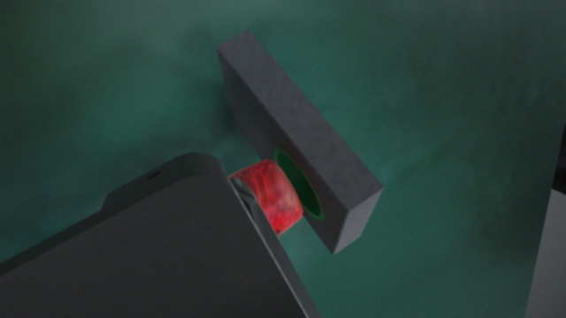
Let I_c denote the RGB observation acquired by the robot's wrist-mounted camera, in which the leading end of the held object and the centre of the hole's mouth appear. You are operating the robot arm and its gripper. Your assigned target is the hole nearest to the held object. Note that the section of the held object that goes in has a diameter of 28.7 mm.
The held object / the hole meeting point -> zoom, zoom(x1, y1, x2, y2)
zoom(260, 100, 410, 250)
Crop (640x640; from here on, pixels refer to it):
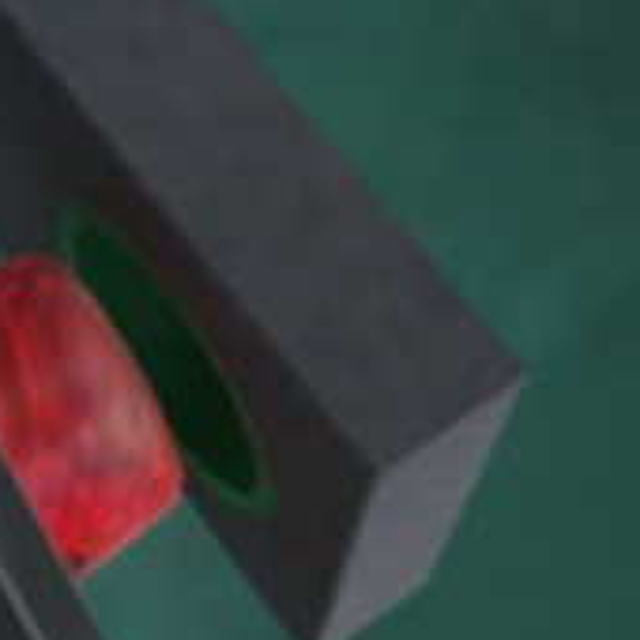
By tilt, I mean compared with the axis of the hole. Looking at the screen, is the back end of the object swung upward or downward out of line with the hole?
upward
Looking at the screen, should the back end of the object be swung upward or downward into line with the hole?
downward
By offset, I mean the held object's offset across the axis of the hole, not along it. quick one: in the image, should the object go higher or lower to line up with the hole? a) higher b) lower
b
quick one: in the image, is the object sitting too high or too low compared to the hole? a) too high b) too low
a
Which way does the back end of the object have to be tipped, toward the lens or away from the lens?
Toward the lens
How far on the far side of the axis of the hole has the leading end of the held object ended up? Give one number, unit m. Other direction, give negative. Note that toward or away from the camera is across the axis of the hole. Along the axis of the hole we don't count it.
-0.0147
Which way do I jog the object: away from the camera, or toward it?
away
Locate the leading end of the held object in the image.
[119, 368]
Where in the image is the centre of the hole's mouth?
[162, 360]
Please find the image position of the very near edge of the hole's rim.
[196, 338]
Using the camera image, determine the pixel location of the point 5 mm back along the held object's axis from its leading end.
[71, 395]
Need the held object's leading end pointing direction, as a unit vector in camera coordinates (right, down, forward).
[0.86, -0.49, 0.17]
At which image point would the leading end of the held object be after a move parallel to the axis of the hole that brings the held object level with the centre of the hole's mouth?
[184, 325]
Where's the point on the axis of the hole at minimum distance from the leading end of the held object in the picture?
[100, 400]
